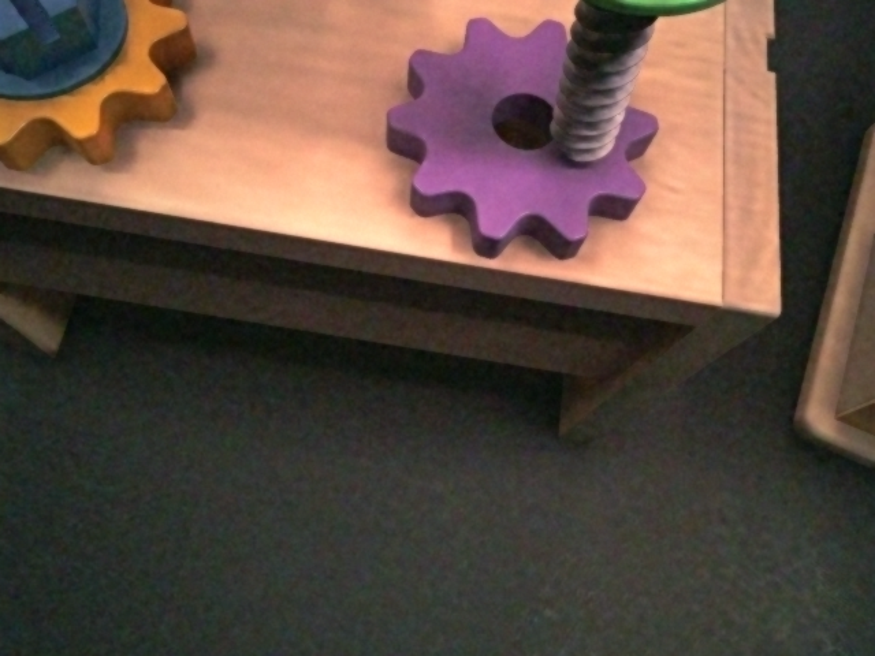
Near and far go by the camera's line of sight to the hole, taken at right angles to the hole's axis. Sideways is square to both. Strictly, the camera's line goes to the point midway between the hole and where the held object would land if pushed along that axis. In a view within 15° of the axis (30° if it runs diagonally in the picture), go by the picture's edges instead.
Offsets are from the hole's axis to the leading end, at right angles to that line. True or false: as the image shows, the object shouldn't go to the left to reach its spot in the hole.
False
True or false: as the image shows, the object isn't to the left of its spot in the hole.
True
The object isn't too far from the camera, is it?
No, it isn't.
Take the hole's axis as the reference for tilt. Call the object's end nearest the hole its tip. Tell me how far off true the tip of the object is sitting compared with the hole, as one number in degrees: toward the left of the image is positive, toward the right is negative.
-5°
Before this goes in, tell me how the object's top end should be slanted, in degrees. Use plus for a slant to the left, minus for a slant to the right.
-5°
